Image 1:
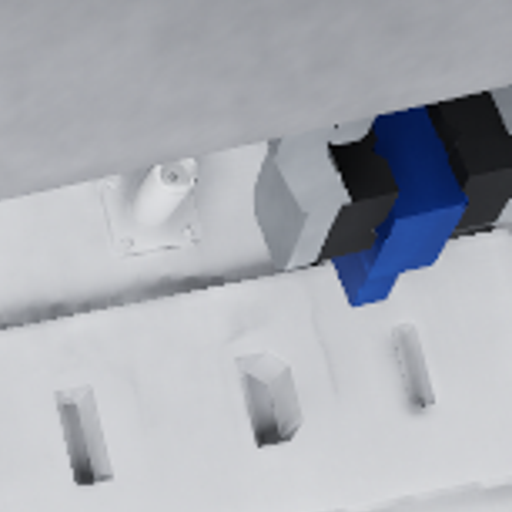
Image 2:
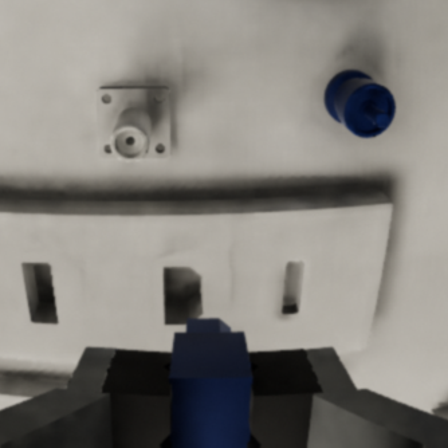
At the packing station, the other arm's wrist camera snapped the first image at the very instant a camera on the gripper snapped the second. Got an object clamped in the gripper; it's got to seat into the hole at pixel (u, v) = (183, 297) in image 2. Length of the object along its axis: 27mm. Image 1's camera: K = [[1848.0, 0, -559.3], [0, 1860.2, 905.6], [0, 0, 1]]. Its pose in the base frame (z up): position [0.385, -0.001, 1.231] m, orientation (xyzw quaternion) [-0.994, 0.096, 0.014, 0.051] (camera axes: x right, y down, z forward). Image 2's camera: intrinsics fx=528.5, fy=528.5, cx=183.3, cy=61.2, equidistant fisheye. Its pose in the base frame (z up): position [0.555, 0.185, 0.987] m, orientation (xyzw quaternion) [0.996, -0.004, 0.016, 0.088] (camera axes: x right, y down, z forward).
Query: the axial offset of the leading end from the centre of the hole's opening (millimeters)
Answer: 35
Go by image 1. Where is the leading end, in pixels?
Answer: (358,265)
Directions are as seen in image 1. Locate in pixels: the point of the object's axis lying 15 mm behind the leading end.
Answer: (386,208)
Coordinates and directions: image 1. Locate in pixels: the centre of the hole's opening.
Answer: (271,397)
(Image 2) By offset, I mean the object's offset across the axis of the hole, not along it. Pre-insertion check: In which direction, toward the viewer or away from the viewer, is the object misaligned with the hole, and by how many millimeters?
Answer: Toward the viewer, 10 mm
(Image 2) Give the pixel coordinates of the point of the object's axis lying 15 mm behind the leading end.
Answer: (209,396)
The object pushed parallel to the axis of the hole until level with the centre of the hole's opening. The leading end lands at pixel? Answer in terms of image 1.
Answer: (277,343)
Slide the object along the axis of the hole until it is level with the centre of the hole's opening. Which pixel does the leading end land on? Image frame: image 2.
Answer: (198,263)
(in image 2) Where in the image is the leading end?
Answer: (208,356)
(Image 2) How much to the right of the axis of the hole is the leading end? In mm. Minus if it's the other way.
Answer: 4
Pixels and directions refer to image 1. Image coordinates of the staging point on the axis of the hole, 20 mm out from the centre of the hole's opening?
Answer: (315,357)
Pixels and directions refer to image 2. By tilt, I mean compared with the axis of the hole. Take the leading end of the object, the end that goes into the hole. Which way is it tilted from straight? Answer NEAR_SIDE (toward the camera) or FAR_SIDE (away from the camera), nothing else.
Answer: FAR_SIDE
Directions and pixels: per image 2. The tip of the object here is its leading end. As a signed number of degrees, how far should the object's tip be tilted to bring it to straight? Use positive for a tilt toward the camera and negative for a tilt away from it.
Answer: +14°
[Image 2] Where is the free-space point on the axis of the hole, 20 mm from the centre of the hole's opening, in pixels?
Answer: (186,346)
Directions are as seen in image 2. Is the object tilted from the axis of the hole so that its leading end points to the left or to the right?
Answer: Right
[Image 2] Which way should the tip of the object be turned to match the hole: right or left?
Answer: Left
